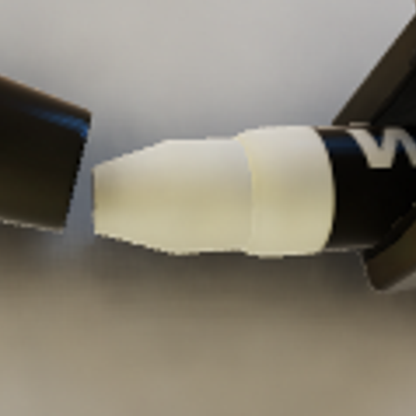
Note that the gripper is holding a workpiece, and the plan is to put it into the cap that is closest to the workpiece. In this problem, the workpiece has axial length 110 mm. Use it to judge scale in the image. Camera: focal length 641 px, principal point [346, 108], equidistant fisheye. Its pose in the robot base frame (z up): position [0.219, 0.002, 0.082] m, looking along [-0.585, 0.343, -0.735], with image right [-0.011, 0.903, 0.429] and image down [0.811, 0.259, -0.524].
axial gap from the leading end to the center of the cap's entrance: 0.3 cm
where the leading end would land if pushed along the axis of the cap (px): [69, 193]
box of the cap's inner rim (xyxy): [60, 113, 90, 229]
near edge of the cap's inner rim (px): [73, 169]
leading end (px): [93, 199]
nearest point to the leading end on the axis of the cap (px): [99, 177]
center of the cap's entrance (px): [74, 171]
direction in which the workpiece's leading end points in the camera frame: [-0.90, 0.00, -0.43]

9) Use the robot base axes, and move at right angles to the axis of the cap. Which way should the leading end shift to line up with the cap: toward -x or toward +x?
-x
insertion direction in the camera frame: [-0.90, -0.27, -0.35]

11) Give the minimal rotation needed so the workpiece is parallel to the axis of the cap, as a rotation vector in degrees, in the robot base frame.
[-5, 0, -16]

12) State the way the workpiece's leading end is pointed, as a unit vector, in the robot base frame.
[0.27, -0.96, -0.07]
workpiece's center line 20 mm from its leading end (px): [246, 193]
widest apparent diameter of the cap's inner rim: 120 px
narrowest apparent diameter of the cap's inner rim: 3 px

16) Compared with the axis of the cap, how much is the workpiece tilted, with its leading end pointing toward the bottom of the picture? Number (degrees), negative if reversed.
16

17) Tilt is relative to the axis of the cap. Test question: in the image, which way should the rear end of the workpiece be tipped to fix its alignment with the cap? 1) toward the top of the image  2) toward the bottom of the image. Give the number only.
2

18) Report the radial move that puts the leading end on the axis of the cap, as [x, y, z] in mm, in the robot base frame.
[-2.1, 0.0, 2.2]

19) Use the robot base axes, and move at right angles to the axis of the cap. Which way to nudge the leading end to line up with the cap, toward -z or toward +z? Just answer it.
+z
